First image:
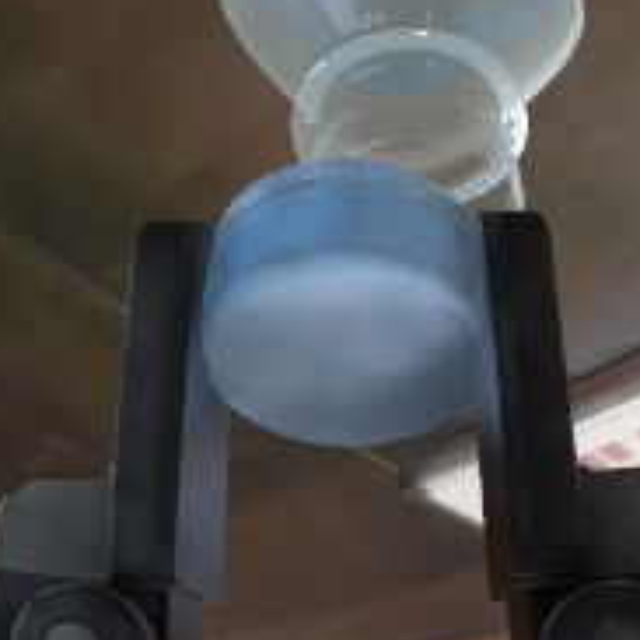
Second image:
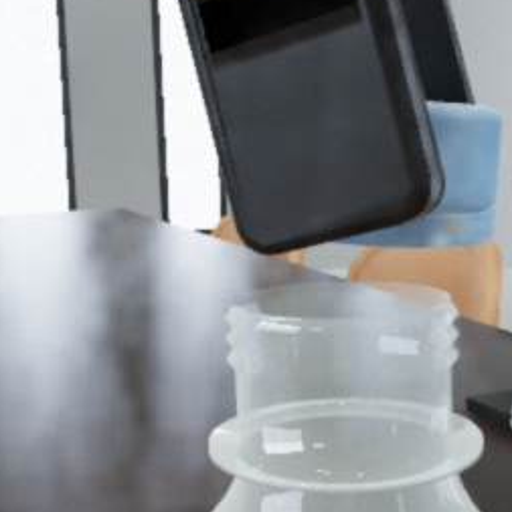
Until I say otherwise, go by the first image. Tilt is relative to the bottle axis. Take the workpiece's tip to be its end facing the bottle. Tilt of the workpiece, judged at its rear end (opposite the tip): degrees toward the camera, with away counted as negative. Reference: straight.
6°
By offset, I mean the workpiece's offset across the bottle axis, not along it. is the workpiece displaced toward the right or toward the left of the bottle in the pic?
toward the left
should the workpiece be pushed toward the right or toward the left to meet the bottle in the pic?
toward the right
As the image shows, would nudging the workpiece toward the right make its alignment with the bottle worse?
No
